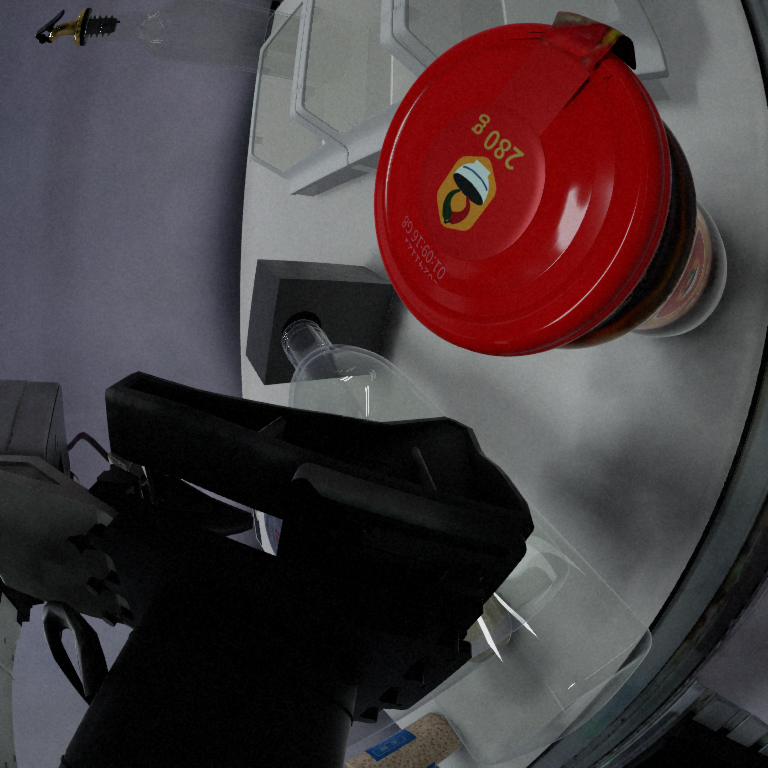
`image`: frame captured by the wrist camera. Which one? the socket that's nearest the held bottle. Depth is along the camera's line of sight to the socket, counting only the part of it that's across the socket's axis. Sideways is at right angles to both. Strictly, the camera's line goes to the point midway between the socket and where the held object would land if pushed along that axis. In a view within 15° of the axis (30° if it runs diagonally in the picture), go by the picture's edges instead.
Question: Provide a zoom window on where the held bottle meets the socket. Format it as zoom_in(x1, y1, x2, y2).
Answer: zoom_in(240, 260, 400, 420)
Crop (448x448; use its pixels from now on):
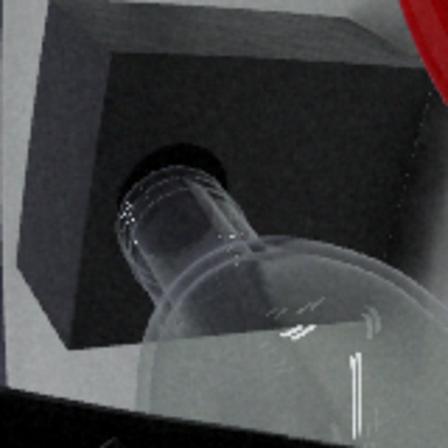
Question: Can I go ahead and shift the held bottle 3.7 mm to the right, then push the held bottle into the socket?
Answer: No. Swing the held bottle's back end 4° to the right and 6° away from the viewer, pivoting on its leading end. Then make that move, and guide it straight in.
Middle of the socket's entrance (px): (173, 198)
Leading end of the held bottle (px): (171, 217)
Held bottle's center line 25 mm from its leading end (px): (200, 262)
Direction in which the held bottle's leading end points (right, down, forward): [-0.45, -0.51, 0.73]
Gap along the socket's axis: 5.8 mm
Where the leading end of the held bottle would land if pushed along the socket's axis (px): (162, 208)
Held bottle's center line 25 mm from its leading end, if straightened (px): (212, 263)
